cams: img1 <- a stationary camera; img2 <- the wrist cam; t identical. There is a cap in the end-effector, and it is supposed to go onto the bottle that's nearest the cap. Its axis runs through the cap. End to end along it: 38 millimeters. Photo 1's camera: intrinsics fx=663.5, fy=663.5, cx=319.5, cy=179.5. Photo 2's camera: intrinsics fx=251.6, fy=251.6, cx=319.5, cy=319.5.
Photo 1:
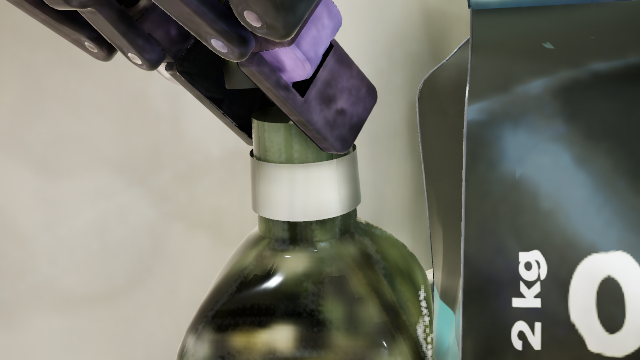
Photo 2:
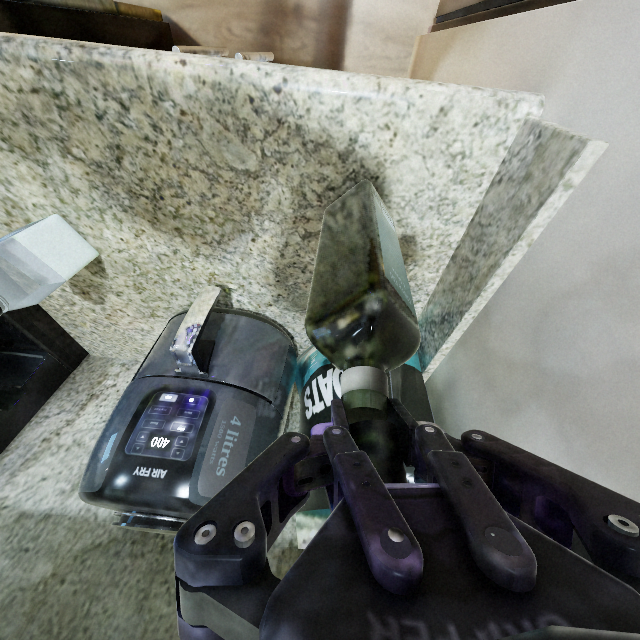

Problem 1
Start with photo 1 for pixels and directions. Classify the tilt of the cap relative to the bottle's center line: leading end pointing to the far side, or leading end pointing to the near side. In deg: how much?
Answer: 4° to the near side
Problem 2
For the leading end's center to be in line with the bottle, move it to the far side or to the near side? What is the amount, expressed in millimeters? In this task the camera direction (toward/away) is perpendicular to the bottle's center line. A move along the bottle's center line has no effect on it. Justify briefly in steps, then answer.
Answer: Photo 1: leading end at (282, 79), bottle at (300, 112)
Photo 2: leading end at (369, 430), bottle at (364, 416)
Let g be the gap along the axis, d the offset away from photo 1's camera, and s the offset to the right in photo 1
s ≈ -4.4 mm
In photo 1 it looks 9.1 mm out along the axis: 0.98 g + 0.2 d = 9.1
In photo 2 it looks 2.2 mm across the axis (right is positive): 0.68 d - 0.73 s = 2.2
Solving: g = 9.6 mm, d = -1.5 mm
Answer: 1.5 mm to the far side
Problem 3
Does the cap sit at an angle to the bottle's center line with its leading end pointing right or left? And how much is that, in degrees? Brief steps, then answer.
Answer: Leading end at (282, 79)
10 mm back along its center line: (276, 42)
If it were straight, that would be at (279, 42)
The difference has a component of 2.8 px left
At about 3.76 px/mm, that's 2.8 / 3.76 = 0.7 mm
Its rear end leans asin(0.7 / 10) = 4° that way, so its leading end points right
Answer: 4° right
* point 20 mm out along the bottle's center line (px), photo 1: (295, 39)
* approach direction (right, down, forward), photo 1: [0.06, 0.95, 0.30]
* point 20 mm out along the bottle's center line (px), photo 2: (366, 452)
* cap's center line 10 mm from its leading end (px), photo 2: (372, 449)
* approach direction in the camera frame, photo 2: [0.09, -0.73, 0.68]
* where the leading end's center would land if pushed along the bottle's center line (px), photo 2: (368, 414)
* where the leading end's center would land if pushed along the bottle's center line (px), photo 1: (284, 114)
